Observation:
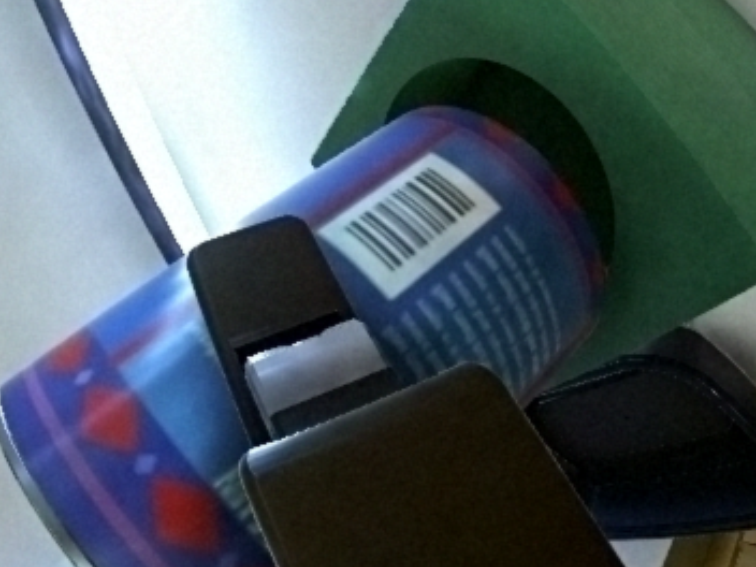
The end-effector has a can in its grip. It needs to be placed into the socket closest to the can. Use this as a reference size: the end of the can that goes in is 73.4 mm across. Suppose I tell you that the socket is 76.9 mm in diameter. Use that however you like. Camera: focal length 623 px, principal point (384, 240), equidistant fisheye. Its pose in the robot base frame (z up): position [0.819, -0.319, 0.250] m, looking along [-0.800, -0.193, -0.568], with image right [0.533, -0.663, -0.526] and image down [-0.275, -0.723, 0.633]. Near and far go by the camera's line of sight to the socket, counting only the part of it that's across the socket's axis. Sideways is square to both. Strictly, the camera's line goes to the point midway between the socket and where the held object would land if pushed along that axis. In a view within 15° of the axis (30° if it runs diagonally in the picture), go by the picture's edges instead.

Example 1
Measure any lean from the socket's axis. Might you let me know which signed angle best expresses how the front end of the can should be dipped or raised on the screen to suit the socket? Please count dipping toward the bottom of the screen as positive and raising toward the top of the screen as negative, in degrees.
+6°
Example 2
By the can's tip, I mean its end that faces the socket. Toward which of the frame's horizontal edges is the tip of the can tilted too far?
Toward the top edge
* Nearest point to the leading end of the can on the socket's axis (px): (465, 212)
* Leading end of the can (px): (483, 235)
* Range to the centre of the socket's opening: 16.6 cm
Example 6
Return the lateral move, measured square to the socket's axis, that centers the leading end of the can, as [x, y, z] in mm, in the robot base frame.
[-1.9, 7.1, -2.2]
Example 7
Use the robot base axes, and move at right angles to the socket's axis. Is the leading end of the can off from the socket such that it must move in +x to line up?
No
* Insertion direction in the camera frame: [0.70, -0.40, 0.60]
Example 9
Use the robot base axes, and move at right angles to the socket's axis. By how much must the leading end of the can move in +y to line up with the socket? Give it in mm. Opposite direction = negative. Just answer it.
7.1
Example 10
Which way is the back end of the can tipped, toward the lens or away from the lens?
Away from the lens
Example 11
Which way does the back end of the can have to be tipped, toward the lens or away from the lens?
Toward the lens
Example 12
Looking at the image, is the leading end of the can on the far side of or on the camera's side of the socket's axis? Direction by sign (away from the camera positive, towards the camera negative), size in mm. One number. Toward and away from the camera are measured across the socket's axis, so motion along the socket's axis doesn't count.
-1.1
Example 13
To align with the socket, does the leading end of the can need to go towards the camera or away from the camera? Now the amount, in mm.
Away, 1.1 mm
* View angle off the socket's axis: 43°
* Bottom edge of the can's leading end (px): (565, 346)
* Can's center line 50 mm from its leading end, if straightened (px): (338, 330)
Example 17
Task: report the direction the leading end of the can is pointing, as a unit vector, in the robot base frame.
[0.15, -0.17, -0.97]
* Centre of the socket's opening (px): (483, 201)
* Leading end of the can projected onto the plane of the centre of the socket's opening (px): (501, 223)
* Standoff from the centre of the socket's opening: 8.0 mm
